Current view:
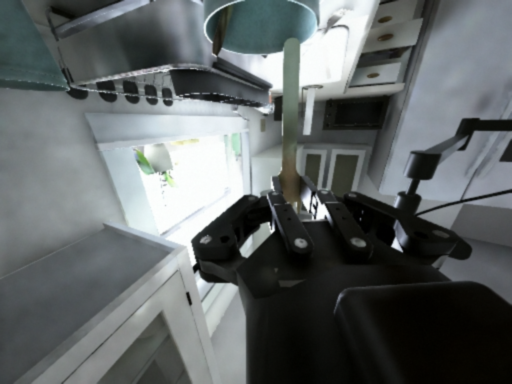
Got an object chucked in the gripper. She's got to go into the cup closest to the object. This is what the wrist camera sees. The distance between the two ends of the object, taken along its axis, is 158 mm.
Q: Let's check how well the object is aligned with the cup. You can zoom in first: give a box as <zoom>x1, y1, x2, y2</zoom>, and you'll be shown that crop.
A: <zoom>170, 0, 440, 270</zoom>
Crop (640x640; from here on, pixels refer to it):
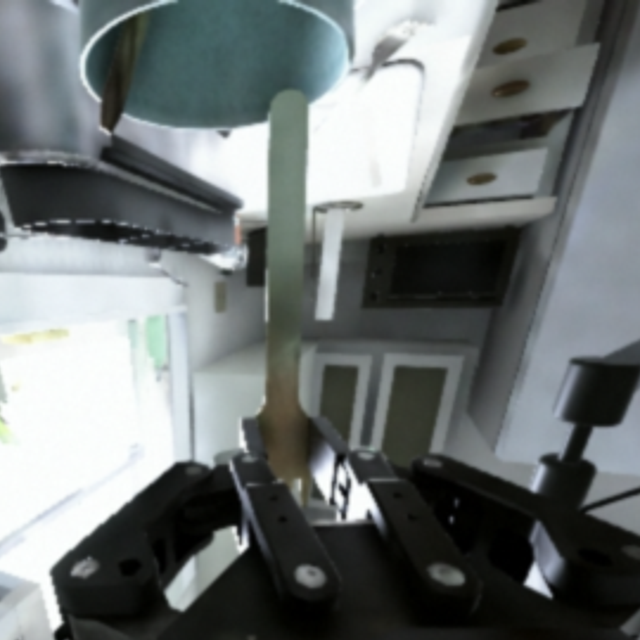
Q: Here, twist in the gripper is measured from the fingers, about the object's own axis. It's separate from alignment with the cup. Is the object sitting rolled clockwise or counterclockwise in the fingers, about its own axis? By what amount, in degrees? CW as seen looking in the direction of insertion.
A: Can't tell exactly from this view: probably between 12° clockwise and 15° counterclockwise. I'd look again from closer, or from another side.
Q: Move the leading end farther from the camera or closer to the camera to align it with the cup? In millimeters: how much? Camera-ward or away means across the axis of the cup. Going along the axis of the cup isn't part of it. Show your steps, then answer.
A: Leading end at (289, 91), cup at (215, 82)
Gap along the axis ≈ 1.7 mm
Pushed straight in, it lands at (289, 84)
Its miss has a component of 8.7 px farther from the camera
Scale that way ≈ 1.38 px/mm
Offset = 8.7 / 1.38 = 6.3 mm
Answer: Closer, 6.3 mm
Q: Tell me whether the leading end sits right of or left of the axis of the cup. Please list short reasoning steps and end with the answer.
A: Leading end at (289, 91), cup at (215, 82)
Gap along the axis ≈ 1.7 mm
Pushed straight in, it lands at (289, 84)
Its miss has a component of 74.5 px right
Scale that way ≈ 2.93 px/mm
Offset = 74.5 / 2.93 = 25.4 mm
Answer: Right
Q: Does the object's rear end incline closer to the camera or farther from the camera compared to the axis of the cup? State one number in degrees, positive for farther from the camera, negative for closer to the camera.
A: -7
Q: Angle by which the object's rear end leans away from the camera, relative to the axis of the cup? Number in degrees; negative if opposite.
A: -7
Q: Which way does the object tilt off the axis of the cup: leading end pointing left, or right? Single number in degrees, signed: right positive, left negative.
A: -1
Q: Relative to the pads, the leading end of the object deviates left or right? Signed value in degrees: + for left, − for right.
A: 0
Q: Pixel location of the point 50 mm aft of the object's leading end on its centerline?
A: (285, 249)
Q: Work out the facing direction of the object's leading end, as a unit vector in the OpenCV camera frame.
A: [-0.03, -0.96, -0.28]
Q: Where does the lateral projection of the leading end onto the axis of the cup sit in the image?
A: (215, 88)
